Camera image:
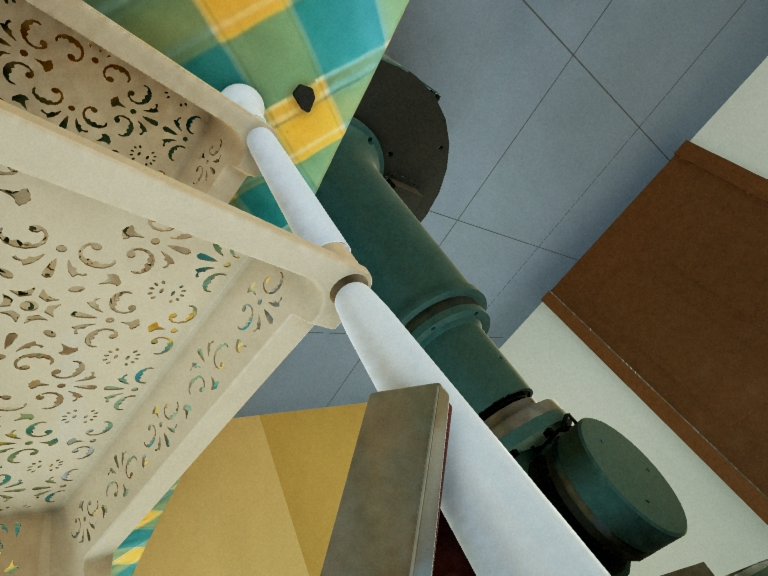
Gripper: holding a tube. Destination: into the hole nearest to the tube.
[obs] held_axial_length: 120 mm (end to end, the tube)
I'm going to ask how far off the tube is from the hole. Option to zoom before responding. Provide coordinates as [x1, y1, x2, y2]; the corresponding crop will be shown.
[300, 210, 500, 410]
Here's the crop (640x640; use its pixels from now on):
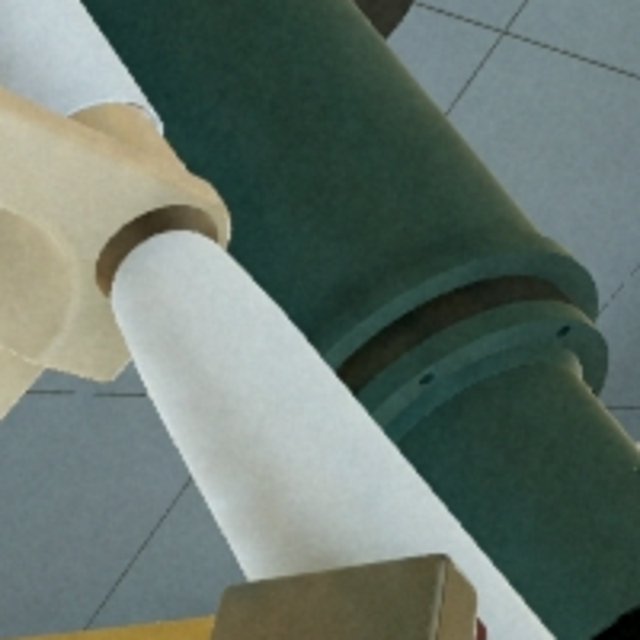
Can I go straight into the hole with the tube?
No. Swing the tube's rear end 21 degrees further from the camera, pivoting on its leading end. Then push it straight in.
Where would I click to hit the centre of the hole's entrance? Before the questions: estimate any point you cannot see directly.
[157, 255]
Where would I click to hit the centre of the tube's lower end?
[171, 287]
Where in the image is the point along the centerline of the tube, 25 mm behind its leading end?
[240, 390]
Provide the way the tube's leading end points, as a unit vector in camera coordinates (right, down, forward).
[-0.35, -0.40, 0.85]
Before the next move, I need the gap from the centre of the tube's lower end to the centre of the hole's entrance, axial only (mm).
5.1 mm
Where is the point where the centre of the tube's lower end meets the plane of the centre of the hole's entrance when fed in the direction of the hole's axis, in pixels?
[155, 259]
